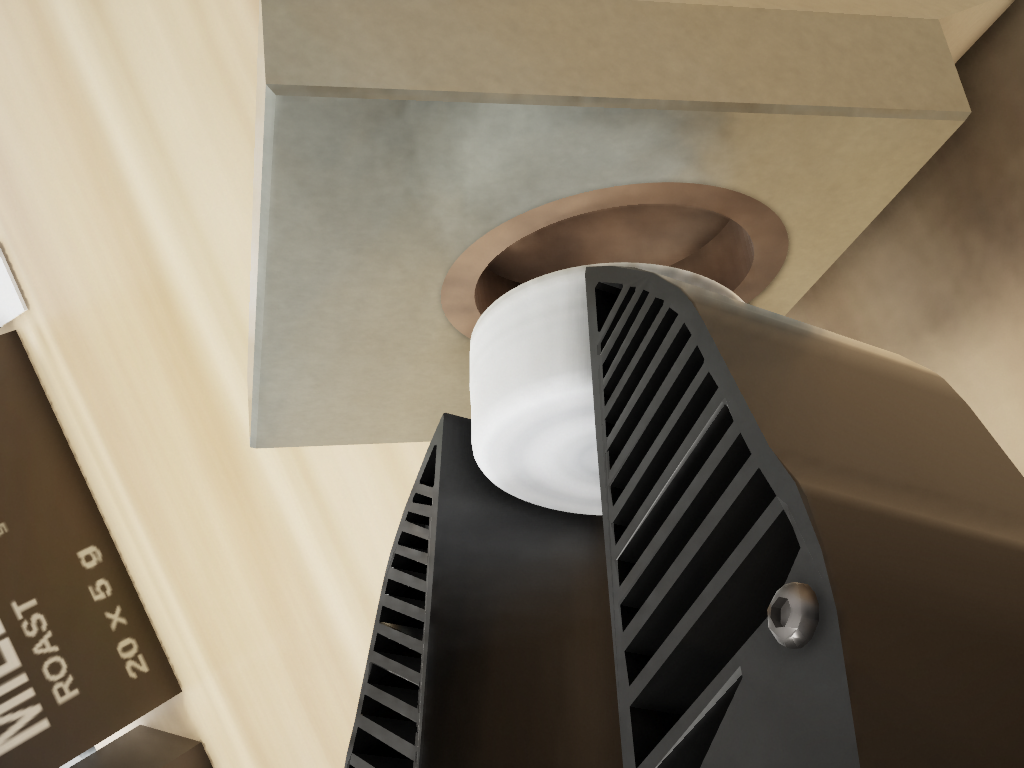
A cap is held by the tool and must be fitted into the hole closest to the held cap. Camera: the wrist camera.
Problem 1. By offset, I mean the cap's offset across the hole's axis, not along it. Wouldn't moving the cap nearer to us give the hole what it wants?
No
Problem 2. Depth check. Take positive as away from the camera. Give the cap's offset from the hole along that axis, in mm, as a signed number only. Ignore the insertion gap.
-2
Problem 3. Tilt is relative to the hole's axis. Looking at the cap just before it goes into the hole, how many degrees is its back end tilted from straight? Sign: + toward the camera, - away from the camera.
+9°
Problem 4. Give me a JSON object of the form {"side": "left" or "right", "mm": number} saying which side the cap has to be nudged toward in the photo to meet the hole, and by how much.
{"side": "right", "mm": 1}
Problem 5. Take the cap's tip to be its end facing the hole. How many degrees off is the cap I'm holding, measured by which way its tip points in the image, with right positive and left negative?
7°
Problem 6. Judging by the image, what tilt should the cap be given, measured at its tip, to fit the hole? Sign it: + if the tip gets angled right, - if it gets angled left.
-7°
